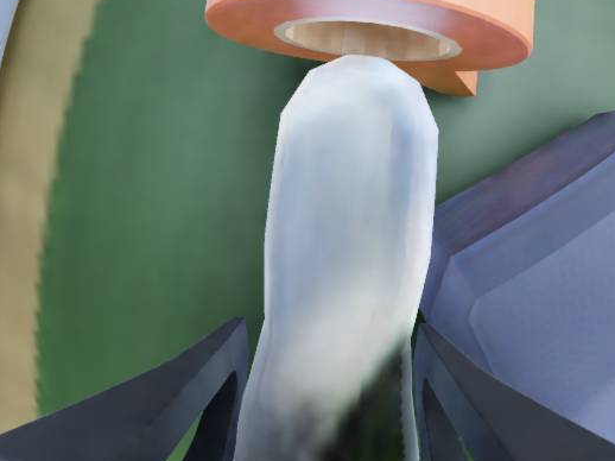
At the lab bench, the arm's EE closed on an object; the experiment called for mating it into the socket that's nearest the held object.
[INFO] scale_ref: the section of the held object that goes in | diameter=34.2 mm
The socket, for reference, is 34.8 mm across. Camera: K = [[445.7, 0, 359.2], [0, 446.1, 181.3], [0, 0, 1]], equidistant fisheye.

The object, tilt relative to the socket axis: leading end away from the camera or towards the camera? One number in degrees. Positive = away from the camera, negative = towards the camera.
-1
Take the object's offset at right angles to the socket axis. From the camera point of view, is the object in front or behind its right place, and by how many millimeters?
Behind, 2.2 mm
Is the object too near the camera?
No
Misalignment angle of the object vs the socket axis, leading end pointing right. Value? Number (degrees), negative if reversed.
0
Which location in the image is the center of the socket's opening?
(367, 42)
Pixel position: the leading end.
(365, 59)
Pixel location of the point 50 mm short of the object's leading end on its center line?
(342, 281)
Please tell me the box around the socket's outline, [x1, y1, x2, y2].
[286, 20, 449, 58]
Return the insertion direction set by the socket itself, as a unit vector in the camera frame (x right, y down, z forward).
[0.10, -0.99, -0.10]
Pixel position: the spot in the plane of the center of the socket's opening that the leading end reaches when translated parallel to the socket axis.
(367, 44)
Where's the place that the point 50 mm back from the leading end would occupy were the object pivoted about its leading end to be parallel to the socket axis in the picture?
(342, 282)
